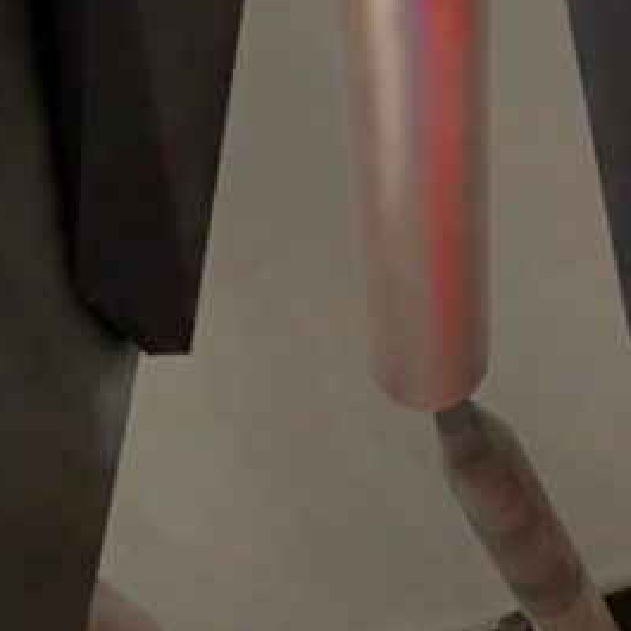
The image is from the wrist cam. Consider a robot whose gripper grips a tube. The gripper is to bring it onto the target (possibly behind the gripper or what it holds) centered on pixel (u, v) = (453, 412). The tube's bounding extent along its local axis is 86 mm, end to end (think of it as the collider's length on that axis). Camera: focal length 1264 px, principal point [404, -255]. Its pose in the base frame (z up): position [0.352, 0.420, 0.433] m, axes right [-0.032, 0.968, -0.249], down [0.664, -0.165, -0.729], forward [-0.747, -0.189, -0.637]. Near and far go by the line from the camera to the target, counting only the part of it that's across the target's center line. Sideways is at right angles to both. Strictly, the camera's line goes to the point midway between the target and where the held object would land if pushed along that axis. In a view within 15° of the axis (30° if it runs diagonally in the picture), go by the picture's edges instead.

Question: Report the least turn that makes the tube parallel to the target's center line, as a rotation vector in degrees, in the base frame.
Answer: [12, 7, 0]

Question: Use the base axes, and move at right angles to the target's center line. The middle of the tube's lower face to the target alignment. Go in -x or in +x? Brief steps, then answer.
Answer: Move right ≈ -0.8 mm, along [-0.51, 0.86, 0.00]
Move away from the camera ≈ -3.9 mm, along [-0.86, -0.51, 0.00]
x: -0.8 × -0.51 + -3.9 × -0.86 = 3.8 mm
Answer: +x

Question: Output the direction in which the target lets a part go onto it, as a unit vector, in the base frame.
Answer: [0.00, 0.00, -1.00]

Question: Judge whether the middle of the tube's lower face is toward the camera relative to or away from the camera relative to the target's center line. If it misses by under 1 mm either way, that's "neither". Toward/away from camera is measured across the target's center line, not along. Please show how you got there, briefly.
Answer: Lower end at [428, 350], target at [453, 412]
Gap along the axis ≈ 5.6 mm
Pushed straight on, it lands at [441, 374]
Its miss has a component of 38.4 px away from the camera
Scale that way ≈ 9.85 px/mm
Offset = 38.4 / 9.85 = 3.9 mm
Answer: away

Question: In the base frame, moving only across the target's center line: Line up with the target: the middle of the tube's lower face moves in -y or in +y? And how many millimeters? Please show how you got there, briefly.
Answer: Move right ≈ -0.8 mm, along [-0.51, 0.86, 0.00]
Move away from the camera ≈ -3.9 mm, along [-0.86, -0.51, 0.00]
y: -0.8 × 0.86 + -3.9 × -0.51 = 1.3 mm
Answer: +y, 1.3 mm

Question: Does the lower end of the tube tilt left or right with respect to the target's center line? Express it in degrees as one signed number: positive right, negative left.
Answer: -14

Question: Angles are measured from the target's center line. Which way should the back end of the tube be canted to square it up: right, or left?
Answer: It should be canted left.

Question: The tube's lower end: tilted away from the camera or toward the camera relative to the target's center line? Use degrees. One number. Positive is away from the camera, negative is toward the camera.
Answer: 0

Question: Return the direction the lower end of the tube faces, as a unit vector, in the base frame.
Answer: [0.13, -0.21, -0.97]
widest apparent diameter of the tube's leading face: 122 px
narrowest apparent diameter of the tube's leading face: 115 px
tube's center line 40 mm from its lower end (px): [415, 77]
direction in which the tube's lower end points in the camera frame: [0.04, 0.83, 0.56]
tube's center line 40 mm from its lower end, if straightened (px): [309, 136]
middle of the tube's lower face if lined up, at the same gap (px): [440, 389]
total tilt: 14°
